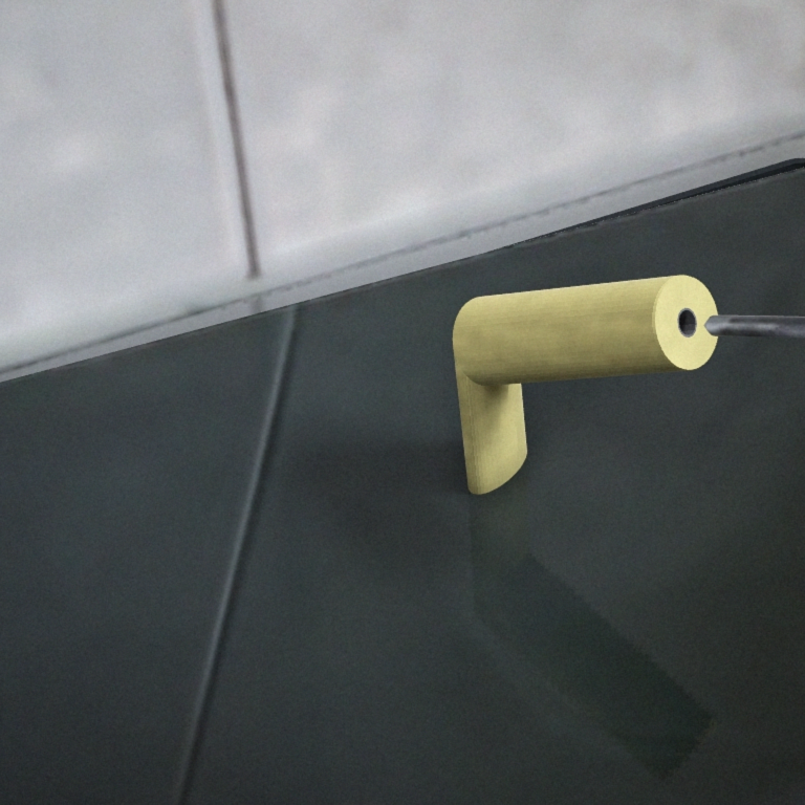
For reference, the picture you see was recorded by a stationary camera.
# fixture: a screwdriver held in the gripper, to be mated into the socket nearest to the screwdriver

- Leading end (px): x=703, y=325
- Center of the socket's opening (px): x=687, y=322
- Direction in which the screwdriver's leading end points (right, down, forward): [-0.56, -0.02, 0.83]
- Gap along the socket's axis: 10.6 mm
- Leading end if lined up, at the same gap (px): x=730, y=318
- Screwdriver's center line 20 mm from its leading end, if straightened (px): x=787, y=317
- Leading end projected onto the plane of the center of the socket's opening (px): x=660, y=329
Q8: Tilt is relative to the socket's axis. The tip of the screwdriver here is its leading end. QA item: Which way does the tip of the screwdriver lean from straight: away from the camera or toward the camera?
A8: The tip leans 9° away from the camera.
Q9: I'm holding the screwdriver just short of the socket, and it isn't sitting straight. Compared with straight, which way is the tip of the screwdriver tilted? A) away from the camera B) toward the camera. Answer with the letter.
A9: A
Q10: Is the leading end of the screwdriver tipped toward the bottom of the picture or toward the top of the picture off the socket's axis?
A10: Up
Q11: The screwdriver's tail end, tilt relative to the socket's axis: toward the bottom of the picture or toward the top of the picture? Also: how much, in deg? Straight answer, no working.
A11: Down, 4 degrees
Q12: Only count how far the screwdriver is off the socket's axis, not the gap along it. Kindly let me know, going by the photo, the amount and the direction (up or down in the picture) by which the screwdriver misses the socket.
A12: Down, 0.8 mm
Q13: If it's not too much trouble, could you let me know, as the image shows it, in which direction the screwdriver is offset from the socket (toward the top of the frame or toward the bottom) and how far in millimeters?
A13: Toward the bottom of the frame, 0.8 mm
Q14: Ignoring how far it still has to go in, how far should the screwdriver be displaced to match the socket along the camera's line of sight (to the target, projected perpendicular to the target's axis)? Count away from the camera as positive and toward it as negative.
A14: +7.4 mm
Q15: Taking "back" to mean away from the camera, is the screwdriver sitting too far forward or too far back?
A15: too far forward
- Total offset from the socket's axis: 7.5 mm
